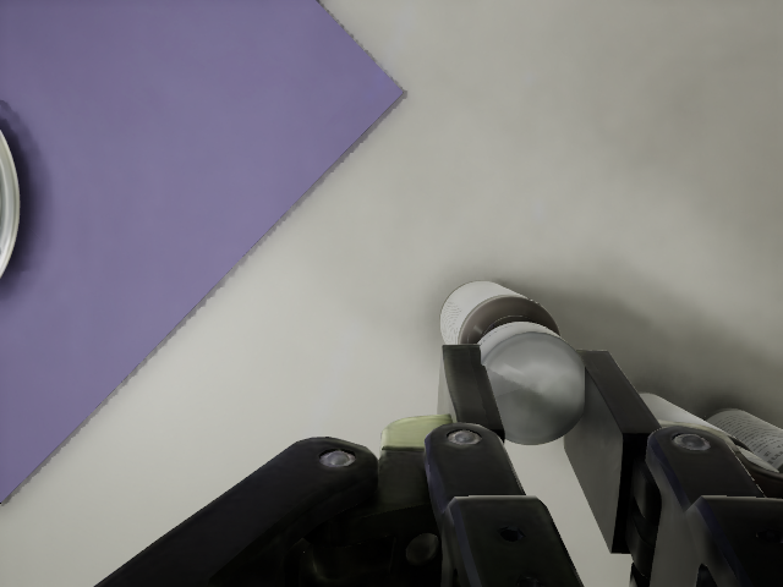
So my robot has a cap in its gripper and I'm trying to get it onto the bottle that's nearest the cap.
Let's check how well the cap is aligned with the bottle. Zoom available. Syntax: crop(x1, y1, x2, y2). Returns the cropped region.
crop(390, 220, 610, 440)
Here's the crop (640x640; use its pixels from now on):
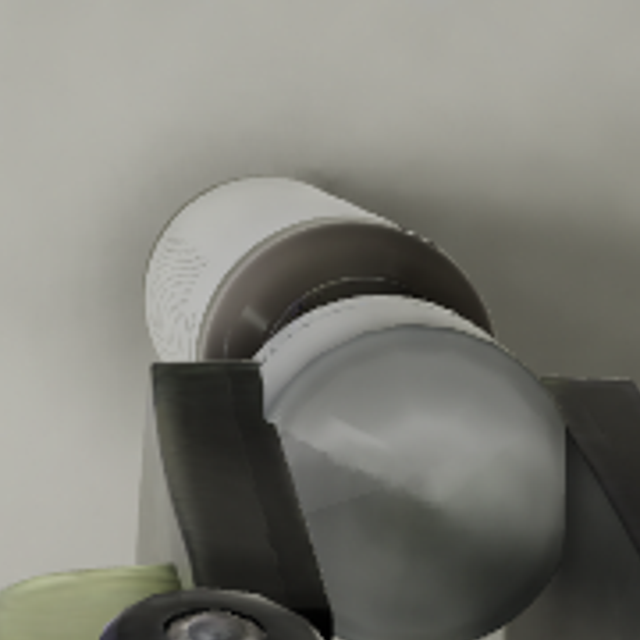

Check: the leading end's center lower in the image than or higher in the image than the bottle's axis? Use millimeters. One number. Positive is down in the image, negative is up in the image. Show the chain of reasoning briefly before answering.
Leading end at [377, 452], bottle at [371, 387]
Gap along the axis ≈ 23.9 mm
Pushed straight on, it lands at [323, 400]
Its miss has a component of 12.4 px down in the image
Scale that way ≈ 12.99 px/mm
Offset = 12.4 / 12.99 = 1.0 mm
Answer: 1.0

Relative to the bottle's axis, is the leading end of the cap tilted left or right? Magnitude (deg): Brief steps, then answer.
Leading end at [377, 452]
10 mm back along its center line: [405, 482]
If it were straight, that would be at [404, 478]
The difference has a component of 1.0 px right
At about 15.71 px/mm, that's 1.0 / 15.71 = 0.1 mm
Its back end leans asin(0.1 / 10) = 1° that way, so its leading end points left
Answer: Left, 1°

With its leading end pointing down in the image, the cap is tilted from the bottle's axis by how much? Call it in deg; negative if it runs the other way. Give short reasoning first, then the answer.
Leading end at [377, 452]
10 mm back along its center line: [405, 482]
If it were straight, that would be at [404, 478]
The difference has a component of 3.8 px down in the image
At about 15.62 px/mm, that's 3.8 / 15.62 = 0.2 mm
Its back end leans asin(0.2 / 10) = 1° that way, so its leading end points up in the image
Answer: -1
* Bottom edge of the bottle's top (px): [370, 492]
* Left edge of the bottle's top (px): [266, 388]
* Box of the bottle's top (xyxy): [267, 282, 476, 491]
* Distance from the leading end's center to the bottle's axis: 3.8 mm
